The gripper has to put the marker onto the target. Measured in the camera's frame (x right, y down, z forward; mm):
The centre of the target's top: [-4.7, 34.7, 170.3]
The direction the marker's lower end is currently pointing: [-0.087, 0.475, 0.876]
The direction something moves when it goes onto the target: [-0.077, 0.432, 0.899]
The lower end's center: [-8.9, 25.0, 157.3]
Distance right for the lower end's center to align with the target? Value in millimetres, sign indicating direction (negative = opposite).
5.4
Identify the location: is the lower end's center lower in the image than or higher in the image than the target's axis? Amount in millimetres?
3.1 mm higher
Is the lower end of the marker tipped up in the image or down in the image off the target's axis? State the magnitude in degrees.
3° down
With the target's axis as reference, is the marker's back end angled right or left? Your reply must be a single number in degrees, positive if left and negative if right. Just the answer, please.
-1
